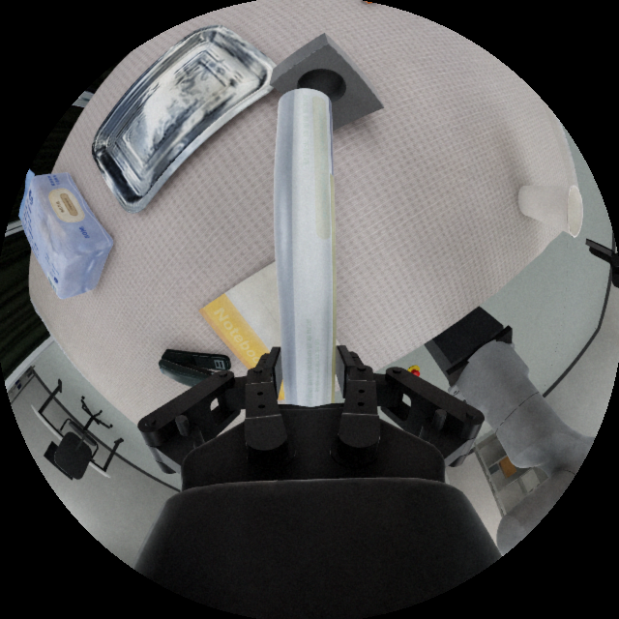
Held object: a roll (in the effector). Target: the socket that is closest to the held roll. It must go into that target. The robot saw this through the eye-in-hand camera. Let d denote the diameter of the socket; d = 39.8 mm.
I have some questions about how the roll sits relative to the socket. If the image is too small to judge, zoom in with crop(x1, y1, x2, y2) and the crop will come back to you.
crop(150, 40, 410, 300)
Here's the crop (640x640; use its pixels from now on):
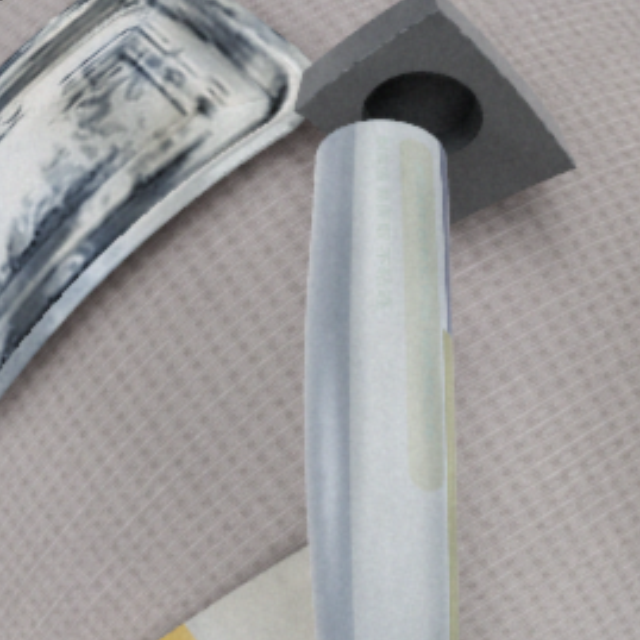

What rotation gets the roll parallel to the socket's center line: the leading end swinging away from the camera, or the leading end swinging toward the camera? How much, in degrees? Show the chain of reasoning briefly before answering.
If it were straight, the roll would be seen about 33° from end-on
It's seen about 47° from end-on
Its back end leans 47 - 33 = 14° away from the camera, so its leading end points toward the camera
So: Away, 14 degrees

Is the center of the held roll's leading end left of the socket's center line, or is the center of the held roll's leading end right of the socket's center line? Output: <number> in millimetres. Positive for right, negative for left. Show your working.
Leading end at (380, 156), socket at (422, 117)
Gap along the axis ≈ 28.0 mm
Pushed straight in, it lands at (379, 118)
Its miss has a component of 42.5 px left
Scale that way ≈ 3.05 px/mm
Offset = 42.5 / 3.05 = 13.9 mm
So: -13.9

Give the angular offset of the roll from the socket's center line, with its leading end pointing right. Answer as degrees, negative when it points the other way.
+1

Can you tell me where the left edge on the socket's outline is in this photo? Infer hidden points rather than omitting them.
(361, 120)

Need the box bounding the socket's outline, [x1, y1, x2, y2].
[361, 71, 482, 159]

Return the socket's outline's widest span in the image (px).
121 px

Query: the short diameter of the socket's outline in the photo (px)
88 px

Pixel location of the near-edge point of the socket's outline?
(420, 71)

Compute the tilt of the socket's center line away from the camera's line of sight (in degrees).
29 degrees

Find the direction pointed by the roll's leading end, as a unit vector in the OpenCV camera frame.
[-0.02, -0.98, -0.19]

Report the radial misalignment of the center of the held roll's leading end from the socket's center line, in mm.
14.0 mm

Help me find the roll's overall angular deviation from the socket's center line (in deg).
14 degrees
